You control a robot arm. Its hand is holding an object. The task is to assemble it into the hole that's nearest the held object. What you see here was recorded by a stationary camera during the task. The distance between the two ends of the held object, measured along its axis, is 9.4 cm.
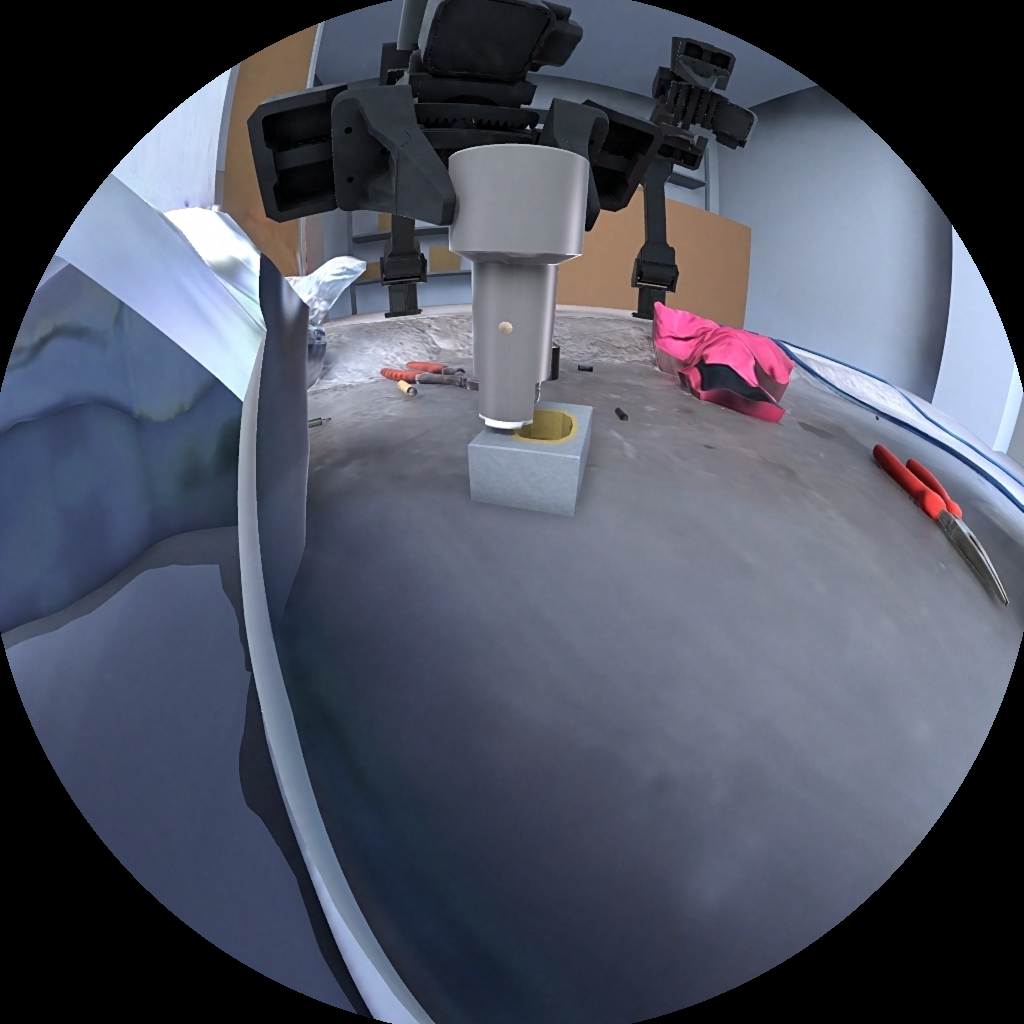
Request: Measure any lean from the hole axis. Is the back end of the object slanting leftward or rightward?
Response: It slants rightward.
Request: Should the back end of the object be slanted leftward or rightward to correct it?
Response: It should be slanted leftward.
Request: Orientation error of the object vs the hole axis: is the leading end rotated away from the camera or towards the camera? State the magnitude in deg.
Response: 10 degrees away
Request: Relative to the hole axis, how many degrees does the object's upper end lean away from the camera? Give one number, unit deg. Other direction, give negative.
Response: -10
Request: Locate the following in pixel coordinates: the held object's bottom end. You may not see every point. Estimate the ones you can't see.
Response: (510, 410)
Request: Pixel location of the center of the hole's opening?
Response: (543, 423)
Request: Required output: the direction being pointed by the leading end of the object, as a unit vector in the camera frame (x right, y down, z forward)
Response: [-0.03, 0.72, 0.69]
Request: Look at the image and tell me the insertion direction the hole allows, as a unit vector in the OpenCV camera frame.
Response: [0.00, 0.83, 0.55]
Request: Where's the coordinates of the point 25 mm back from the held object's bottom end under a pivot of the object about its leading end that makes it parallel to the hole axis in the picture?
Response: (510, 347)
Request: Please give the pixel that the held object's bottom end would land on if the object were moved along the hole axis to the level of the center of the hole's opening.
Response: (510, 422)
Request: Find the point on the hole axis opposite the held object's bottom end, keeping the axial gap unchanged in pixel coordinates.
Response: (544, 411)
